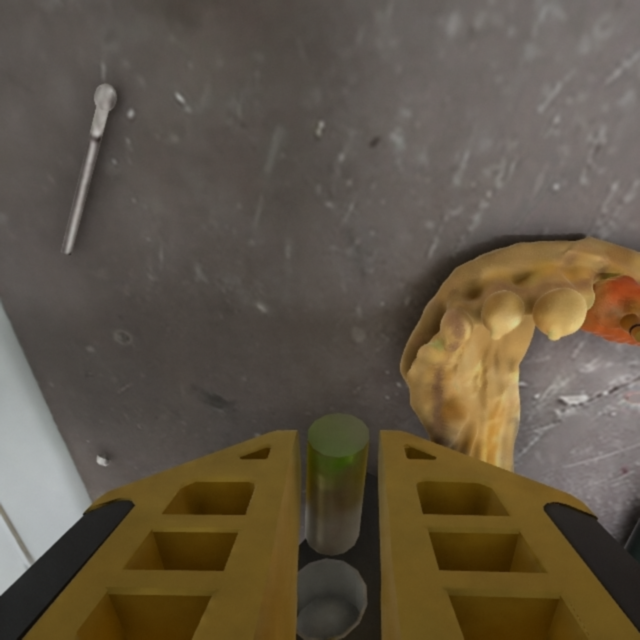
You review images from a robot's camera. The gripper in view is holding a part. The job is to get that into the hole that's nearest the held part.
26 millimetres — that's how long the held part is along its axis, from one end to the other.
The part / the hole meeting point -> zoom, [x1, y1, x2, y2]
[140, 350, 430, 640]
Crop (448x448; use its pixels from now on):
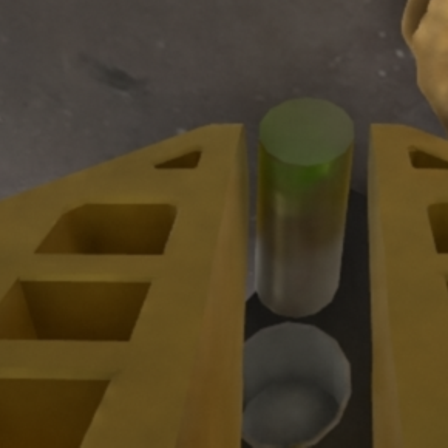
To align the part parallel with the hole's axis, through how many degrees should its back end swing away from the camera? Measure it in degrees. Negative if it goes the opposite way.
1
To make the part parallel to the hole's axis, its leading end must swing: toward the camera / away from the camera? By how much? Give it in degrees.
1° toward
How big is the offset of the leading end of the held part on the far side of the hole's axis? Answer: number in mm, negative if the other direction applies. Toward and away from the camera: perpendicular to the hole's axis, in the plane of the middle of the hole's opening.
7.3
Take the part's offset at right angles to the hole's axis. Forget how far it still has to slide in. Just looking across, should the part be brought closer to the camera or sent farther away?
closer
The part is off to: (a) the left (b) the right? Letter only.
b
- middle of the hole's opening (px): (286, 382)
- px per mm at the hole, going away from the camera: 7.2
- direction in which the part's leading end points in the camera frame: [-0.03, 0.87, 0.49]
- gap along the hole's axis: 11.1 mm
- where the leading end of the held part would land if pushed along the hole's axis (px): (300, 331)
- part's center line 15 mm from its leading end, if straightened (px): (291, 198)
